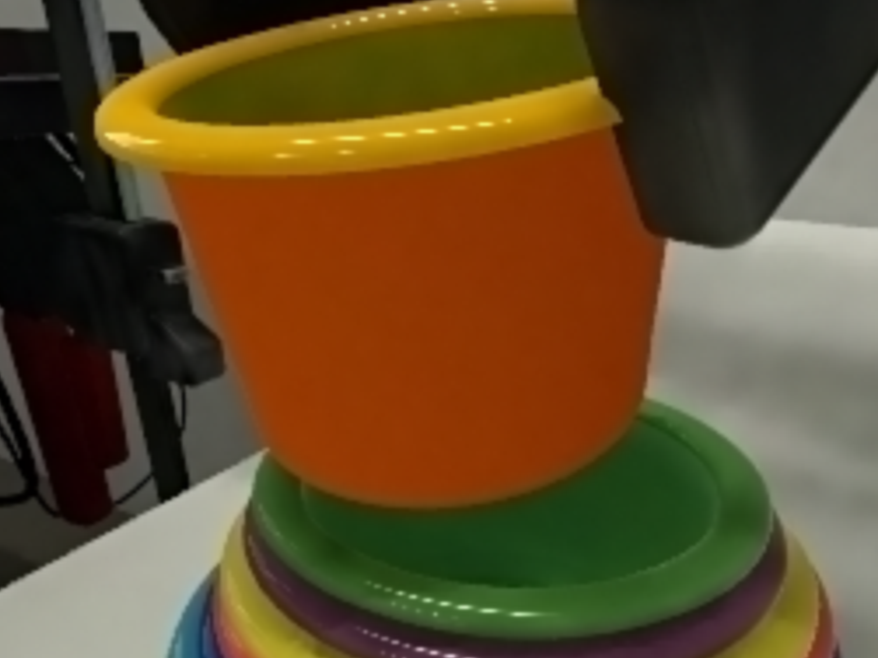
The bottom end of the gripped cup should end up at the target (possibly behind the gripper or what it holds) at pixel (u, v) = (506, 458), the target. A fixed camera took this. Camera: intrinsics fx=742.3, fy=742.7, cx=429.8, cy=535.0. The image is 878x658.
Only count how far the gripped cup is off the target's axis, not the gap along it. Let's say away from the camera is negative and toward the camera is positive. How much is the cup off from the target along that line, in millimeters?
-5 mm
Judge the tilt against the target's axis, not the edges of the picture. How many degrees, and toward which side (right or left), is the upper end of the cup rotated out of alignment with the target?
6° to the left
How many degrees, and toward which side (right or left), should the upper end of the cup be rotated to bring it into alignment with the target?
6° to the right
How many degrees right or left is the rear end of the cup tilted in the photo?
6° left.
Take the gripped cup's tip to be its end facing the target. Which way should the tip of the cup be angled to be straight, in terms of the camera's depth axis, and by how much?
Toward the camera, 10°
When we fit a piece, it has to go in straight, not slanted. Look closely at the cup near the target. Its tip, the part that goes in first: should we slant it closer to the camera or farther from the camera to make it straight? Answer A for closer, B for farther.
A
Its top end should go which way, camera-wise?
Away from the camera.
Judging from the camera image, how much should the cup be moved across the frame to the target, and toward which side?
6 mm toward the right
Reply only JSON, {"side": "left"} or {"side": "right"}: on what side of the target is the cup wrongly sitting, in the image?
{"side": "left"}
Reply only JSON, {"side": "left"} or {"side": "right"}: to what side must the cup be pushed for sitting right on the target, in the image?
{"side": "right"}
